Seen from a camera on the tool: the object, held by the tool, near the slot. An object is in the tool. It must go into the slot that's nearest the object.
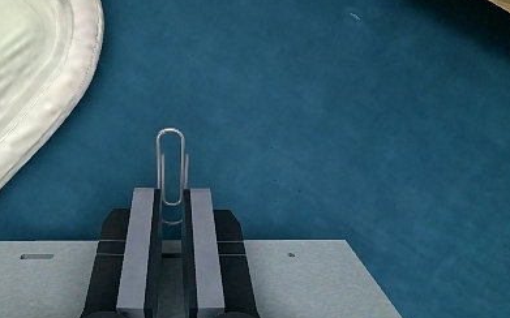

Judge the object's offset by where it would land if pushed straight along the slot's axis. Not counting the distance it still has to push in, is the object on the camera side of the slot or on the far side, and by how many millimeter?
On the far side, 2 mm.
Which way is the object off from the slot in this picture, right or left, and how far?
Right, 2 mm
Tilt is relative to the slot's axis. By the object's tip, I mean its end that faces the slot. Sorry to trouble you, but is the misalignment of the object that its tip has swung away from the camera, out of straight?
Yes
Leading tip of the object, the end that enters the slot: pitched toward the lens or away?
Away
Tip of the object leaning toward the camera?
No
